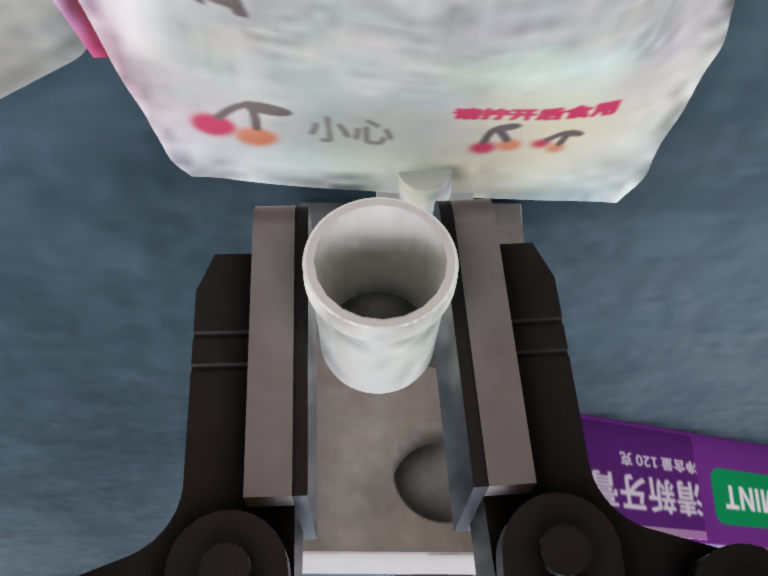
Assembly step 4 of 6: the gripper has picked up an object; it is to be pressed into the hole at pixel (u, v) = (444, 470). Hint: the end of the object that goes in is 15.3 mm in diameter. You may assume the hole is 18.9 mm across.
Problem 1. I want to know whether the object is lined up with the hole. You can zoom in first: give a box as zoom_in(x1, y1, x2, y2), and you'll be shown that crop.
zoom_in(200, 176, 600, 576)
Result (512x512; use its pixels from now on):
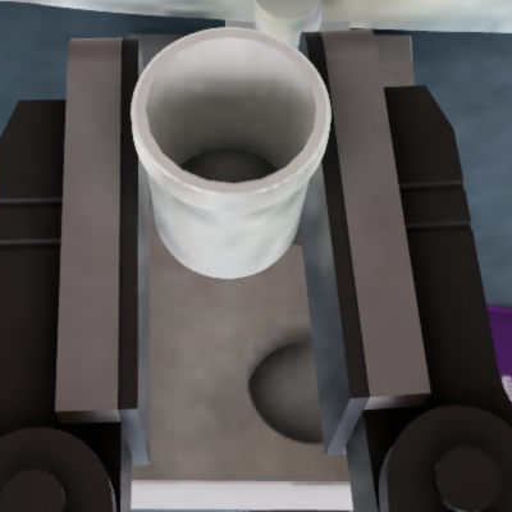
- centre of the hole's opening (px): [312, 376]
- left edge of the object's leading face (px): [156, 210]
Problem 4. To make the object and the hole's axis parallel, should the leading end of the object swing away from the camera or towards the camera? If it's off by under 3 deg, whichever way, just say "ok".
ok
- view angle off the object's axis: 26 deg
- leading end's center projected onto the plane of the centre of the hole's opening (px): [229, 368]
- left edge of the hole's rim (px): [246, 369]
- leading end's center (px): [227, 217]
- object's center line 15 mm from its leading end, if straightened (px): [226, 148]
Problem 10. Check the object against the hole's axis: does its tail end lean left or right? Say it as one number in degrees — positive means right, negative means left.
1
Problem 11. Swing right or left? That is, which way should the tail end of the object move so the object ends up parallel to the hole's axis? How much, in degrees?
1 deg left
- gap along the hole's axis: 52 mm
